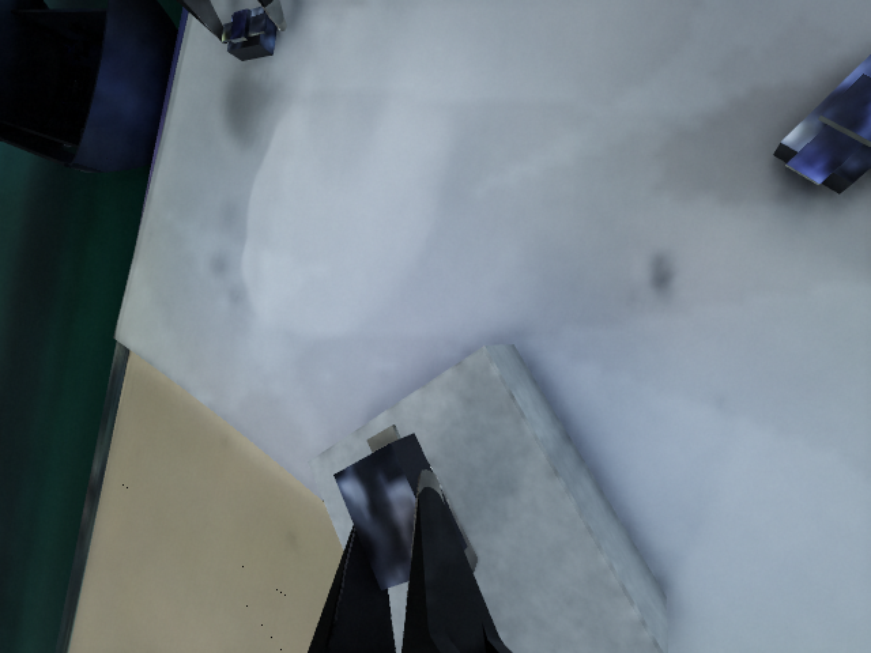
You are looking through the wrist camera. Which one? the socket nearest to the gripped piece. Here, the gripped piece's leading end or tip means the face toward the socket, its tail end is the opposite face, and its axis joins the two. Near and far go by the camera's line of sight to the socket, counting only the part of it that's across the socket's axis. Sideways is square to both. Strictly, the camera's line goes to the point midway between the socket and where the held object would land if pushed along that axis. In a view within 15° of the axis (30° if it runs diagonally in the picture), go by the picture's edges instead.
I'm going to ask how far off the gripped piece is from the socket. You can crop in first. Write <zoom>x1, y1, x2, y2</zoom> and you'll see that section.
<zoom>240, 163, 730, 653</zoom>
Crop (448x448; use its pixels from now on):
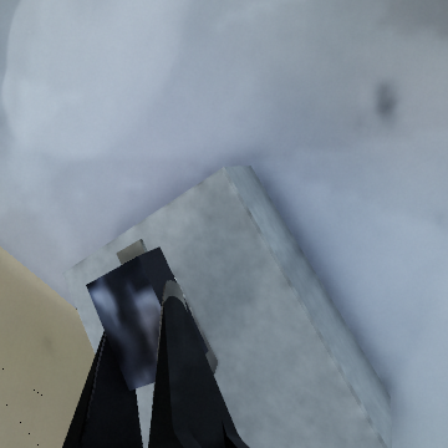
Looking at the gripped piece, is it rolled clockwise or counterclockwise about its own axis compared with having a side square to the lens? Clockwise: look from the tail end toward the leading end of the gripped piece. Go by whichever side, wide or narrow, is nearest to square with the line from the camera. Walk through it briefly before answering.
Across its leading end, its midline runs from (153, 283) to (172, 324)
Square to the camera, that would run from (152, 285) to (174, 323)
So it's rolled about 7° clockwise
Answer: clockwise
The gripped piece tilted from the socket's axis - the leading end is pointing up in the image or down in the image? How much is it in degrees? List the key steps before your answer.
Leading end at (163, 304)
10 mm back along its center line: (139, 319)
If it were straight, that would be at (141, 318)
The difference has a component of 0.3 px down in the image
At about 4.46 px/mm, that's 0.3 / 4.46 = 0.1 mm
Its tail end leans asin(0.1 / 10) = 1° that way, so its leading end points up in the image
Answer: 1° up
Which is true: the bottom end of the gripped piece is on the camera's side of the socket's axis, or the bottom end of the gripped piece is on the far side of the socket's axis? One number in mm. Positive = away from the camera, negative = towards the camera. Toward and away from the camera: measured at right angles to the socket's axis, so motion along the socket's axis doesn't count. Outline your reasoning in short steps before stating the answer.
Leading end at (163, 304), socket at (175, 333)
Gap along the axis ≈ 30.8 mm
Pushed straight in, it lands at (210, 272)
Its miss has a component of 62.7 px towards the camera
Scale that way ≈ 2.54 px/mm
Offset = 62.7 / 2.54 = 24.7 mm
Answer: -24.7
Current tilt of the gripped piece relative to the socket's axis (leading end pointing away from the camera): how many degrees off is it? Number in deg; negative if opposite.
-3
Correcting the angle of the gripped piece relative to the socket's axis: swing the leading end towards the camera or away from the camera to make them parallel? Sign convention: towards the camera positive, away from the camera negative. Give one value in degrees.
-3
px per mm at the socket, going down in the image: 3.1
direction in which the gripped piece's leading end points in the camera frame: [0.51, -0.02, 0.86]
